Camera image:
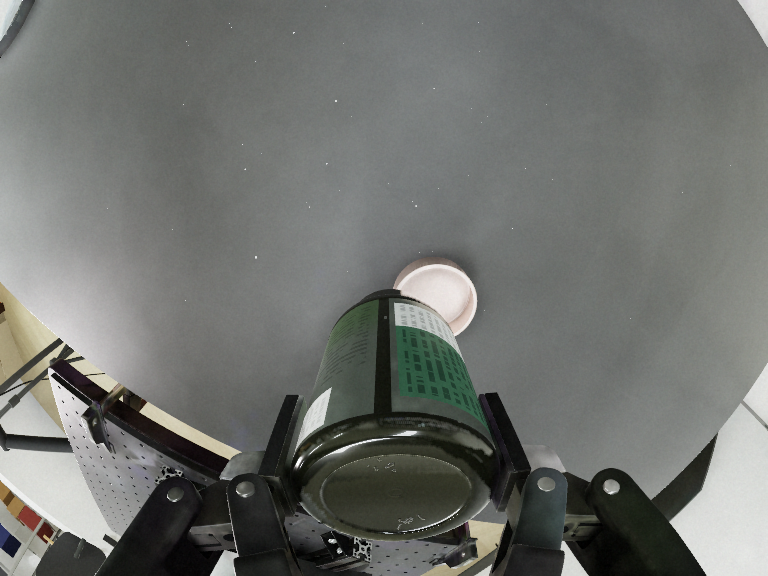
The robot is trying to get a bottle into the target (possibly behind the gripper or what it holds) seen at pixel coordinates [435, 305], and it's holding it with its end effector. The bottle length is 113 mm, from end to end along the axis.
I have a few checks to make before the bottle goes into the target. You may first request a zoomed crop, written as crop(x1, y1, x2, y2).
crop(180, 160, 590, 570)
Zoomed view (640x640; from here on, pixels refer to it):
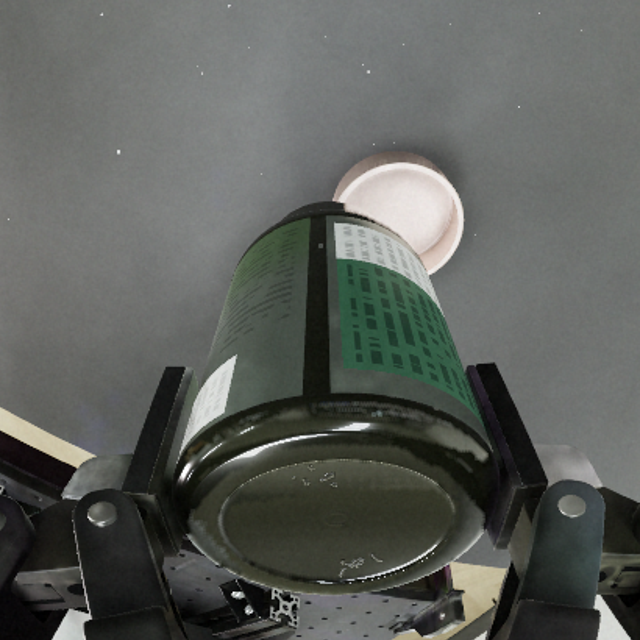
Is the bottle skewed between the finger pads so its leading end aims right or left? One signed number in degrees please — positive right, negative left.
0
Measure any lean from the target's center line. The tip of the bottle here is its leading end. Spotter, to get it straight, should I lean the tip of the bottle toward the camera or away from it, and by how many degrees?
Toward the camera, 2°
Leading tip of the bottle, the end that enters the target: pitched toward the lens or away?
Away
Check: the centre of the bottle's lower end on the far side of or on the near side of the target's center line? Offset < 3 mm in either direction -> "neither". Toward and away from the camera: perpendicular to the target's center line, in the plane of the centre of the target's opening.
neither
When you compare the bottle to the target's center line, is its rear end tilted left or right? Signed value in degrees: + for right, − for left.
1
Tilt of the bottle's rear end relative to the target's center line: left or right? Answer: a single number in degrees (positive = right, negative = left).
1
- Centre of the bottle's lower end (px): x=329, y=262
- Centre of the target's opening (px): x=398, y=227
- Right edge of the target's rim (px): x=458, y=217
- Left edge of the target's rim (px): x=337, y=236
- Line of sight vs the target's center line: 26°
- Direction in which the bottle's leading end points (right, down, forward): [0.00, -0.35, 0.94]
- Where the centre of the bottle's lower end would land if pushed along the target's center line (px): x=328, y=239
